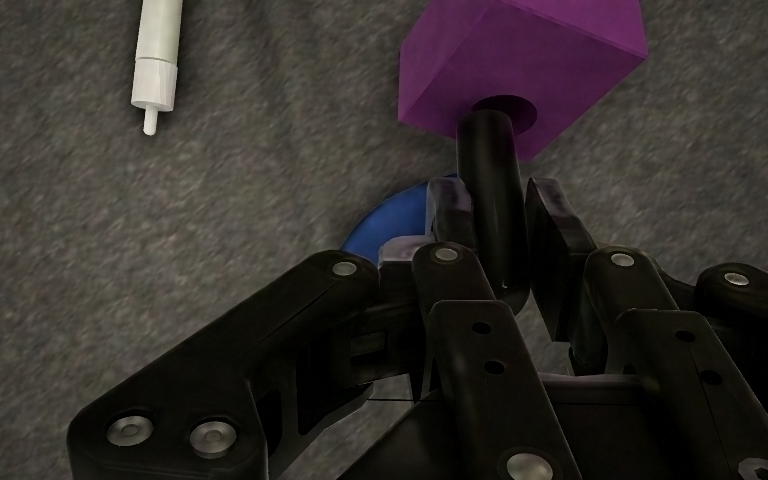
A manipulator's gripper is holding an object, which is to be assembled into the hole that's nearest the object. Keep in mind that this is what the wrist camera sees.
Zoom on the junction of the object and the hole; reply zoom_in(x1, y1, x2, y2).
zoom_in(320, 0, 620, 300)
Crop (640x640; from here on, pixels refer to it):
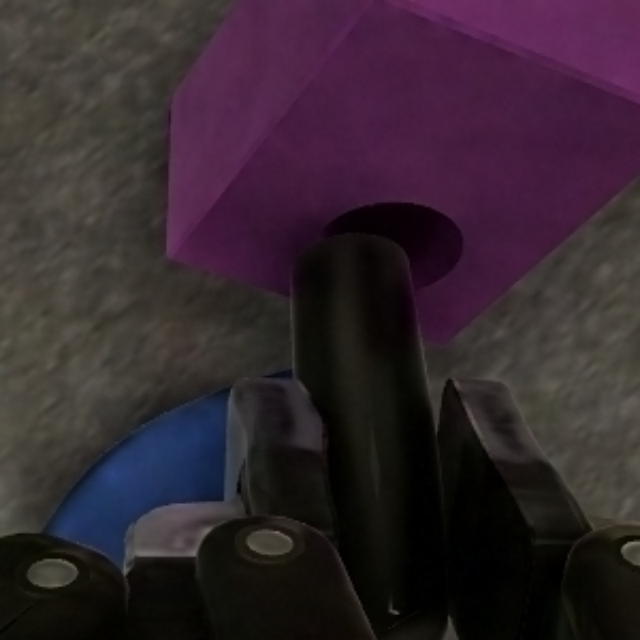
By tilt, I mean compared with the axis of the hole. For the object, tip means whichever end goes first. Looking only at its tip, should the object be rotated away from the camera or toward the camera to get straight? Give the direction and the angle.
Away from the camera, 2°
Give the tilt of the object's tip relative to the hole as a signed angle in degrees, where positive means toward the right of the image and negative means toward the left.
-3°
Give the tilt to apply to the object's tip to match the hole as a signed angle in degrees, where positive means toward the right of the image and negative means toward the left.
+3°
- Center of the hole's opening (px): (387, 250)
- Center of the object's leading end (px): (348, 267)
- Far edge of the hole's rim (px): (388, 295)
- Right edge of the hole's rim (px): (463, 245)
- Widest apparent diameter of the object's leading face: 119 px
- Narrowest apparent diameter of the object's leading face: 68 px
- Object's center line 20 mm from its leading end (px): (362, 410)
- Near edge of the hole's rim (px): (386, 202)
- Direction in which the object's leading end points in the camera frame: [-0.02, -0.90, 0.44]
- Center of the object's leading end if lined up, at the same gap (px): (388, 265)
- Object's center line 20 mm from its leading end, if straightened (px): (353, 407)
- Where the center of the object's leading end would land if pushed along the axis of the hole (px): (348, 252)
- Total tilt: 4 degrees
